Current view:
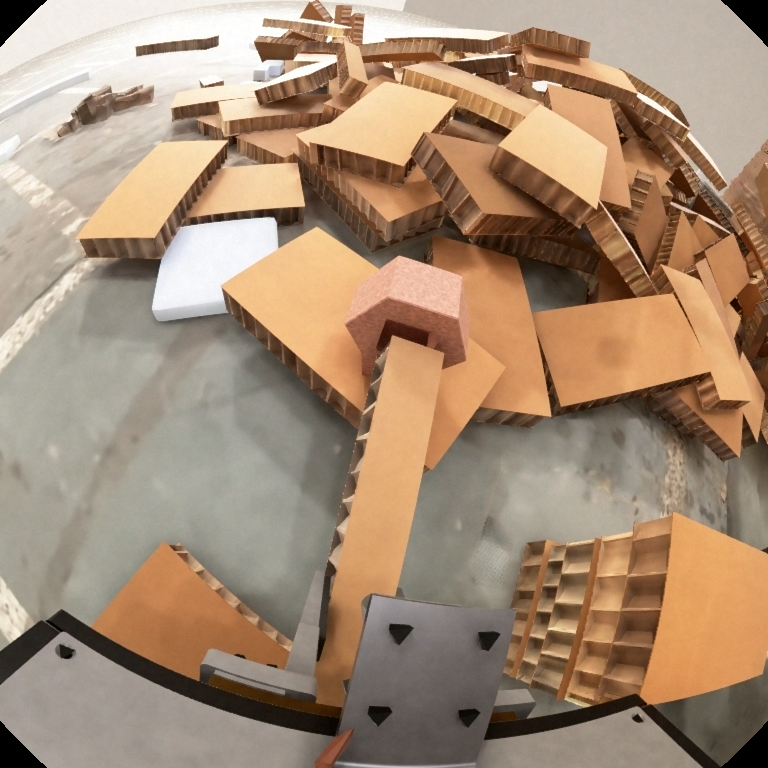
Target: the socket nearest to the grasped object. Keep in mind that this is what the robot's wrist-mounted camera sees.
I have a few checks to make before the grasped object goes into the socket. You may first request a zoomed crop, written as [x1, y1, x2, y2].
[240, 260, 550, 570]
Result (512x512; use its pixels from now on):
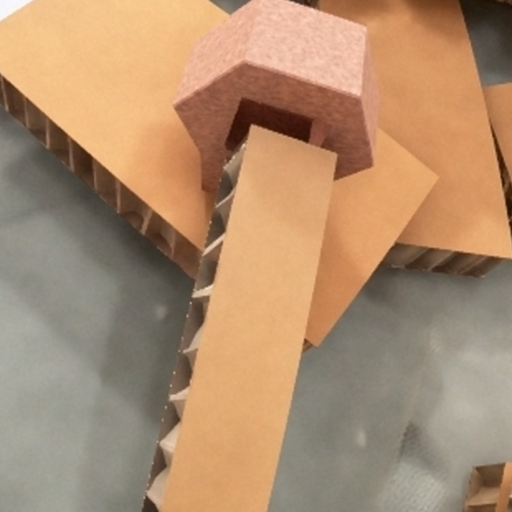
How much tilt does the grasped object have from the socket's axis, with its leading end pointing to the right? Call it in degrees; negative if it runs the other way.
0.7
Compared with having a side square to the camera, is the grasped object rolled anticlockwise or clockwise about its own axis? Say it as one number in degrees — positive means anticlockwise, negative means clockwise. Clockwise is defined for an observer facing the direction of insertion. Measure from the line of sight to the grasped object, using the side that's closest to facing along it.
-15.4
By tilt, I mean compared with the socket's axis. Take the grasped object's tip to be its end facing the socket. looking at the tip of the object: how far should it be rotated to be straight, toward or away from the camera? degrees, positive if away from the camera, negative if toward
+10.3°
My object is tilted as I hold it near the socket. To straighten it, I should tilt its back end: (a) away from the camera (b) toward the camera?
b
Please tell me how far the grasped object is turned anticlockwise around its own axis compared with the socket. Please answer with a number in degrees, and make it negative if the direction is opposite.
-6.3
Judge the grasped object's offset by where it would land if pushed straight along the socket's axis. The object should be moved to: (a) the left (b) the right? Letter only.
a
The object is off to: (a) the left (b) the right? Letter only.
b
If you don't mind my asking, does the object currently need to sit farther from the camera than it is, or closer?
closer
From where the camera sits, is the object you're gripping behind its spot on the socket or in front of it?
Behind
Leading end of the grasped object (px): (279, 154)
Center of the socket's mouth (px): (275, 137)
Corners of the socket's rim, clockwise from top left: (241, 97), (333, 125), (304, 172), (223, 148)
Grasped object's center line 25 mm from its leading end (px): (262, 235)
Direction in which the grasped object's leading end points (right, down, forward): [0.21, -0.92, 0.32]
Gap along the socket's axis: 4.1 mm
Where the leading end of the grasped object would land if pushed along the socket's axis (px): (281, 143)
